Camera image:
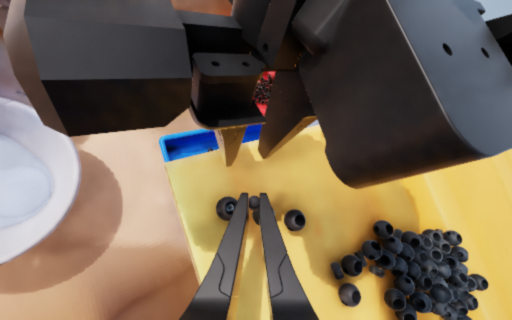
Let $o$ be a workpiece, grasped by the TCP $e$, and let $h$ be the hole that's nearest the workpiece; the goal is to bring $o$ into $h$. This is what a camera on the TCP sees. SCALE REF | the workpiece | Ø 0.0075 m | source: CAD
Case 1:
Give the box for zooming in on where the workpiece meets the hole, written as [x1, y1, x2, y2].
[190, 160, 290, 260]
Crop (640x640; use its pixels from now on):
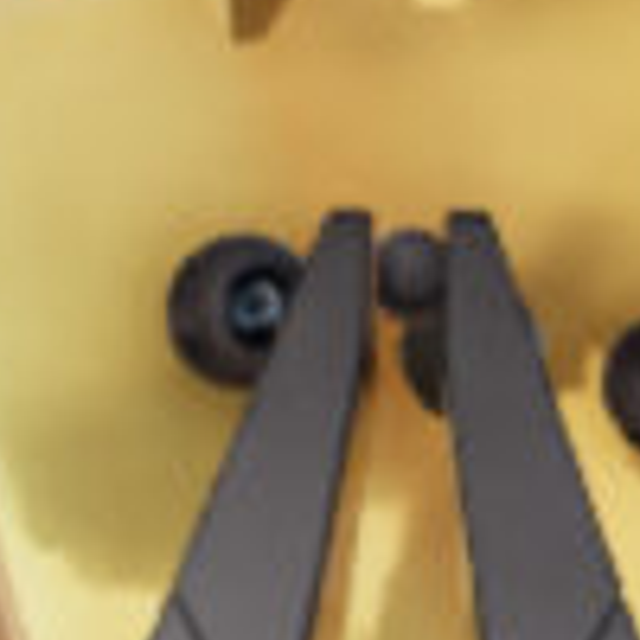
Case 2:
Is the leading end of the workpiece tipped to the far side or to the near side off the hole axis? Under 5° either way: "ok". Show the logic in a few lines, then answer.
Leading end at (414, 290)
10 mm back along its center line: (412, 272)
If it were straight, that would be at (456, 283)
The difference has a component of 37.9 px to the near side
At about 9.7 px/mm, that's 37.9 / 9.7 = 3.9 mm
Its rear end leans asin(3.9 / 10) = 23° that way, so its leading end points to the far side
=> far side
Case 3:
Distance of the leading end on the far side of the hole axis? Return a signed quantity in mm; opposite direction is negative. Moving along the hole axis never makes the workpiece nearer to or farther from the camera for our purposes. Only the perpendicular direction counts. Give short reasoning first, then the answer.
Leading end at (414, 290), hole at (263, 306)
Gap along the axis ≈ 22.5 mm
Pushed straight in, it lands at (336, 304)
Its miss has a component of 72.2 px to the far side
Scale that way ≈ 8.46 px/mm
Offset = 72.2 / 8.46 = 8.5 mm
=> 8.5
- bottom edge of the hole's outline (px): (270, 348)
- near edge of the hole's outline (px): (224, 314)
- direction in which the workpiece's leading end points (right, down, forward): [0.02, 0.36, 0.93]
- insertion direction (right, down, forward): [-0.40, 0.24, 0.88]
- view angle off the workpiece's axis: 10°
